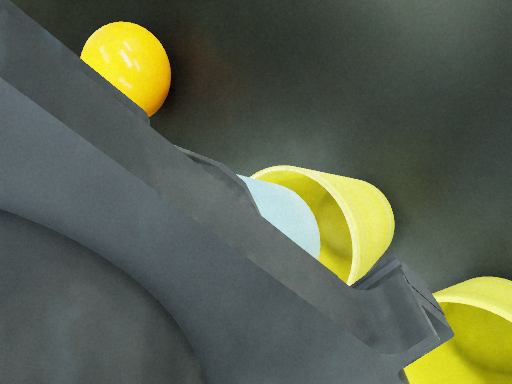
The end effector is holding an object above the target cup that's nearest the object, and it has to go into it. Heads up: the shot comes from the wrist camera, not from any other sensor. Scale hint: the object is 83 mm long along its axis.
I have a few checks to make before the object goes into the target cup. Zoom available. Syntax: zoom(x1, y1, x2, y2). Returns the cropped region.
zoom(150, 124, 410, 384)
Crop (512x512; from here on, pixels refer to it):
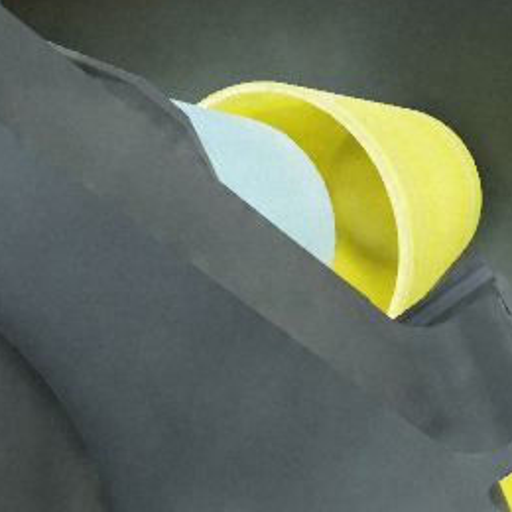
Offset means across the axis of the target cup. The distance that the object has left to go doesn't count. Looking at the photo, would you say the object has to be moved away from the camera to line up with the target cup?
No
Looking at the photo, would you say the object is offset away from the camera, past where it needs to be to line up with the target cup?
Yes
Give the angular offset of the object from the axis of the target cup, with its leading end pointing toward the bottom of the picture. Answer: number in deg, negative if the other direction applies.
+1
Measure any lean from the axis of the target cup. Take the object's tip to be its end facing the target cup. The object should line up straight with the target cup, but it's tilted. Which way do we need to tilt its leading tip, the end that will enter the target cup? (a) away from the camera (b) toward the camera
b
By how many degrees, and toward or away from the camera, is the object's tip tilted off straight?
5 degrees, away from the camera.
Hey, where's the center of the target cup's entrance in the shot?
(264, 236)
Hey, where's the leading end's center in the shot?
(237, 226)
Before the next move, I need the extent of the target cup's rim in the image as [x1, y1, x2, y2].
[153, 91, 398, 380]
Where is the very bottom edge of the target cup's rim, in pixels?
(309, 379)
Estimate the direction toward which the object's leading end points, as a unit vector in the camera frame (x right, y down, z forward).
[0.53, -0.05, 0.85]
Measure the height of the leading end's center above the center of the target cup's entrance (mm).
5.3
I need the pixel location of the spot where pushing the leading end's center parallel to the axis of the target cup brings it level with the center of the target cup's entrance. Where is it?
(248, 222)
